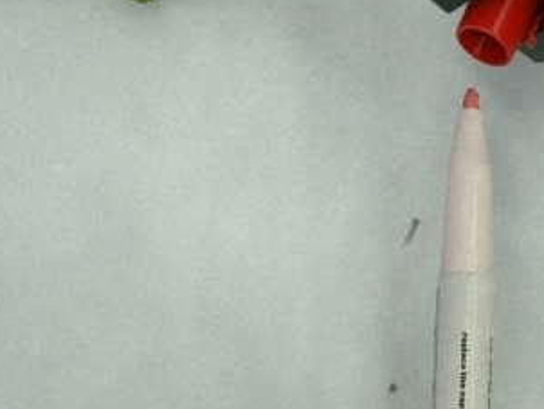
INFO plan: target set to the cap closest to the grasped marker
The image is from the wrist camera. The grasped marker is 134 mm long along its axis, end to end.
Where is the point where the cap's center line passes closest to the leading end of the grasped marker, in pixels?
[469, 76]

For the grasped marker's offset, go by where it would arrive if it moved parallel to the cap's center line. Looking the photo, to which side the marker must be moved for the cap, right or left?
Left

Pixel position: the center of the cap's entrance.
[483, 46]

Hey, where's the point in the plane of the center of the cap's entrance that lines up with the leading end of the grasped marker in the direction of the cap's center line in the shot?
[485, 60]

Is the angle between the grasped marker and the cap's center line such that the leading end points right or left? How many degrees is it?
left, 22.5°

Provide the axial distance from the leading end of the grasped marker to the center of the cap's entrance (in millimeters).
6 mm

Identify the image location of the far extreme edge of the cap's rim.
[478, 58]

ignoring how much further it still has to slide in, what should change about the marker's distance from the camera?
make it closer

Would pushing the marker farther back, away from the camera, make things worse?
Yes

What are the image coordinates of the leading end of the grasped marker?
[471, 88]

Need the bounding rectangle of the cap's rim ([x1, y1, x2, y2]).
[459, 28, 507, 64]

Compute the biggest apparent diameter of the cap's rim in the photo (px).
54 px

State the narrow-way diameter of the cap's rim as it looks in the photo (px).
27 px

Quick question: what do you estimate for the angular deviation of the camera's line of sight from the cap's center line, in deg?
62.1°

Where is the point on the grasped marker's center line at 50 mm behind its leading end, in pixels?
[462, 378]

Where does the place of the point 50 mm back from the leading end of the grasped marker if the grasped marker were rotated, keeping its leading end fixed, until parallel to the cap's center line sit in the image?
[350, 350]
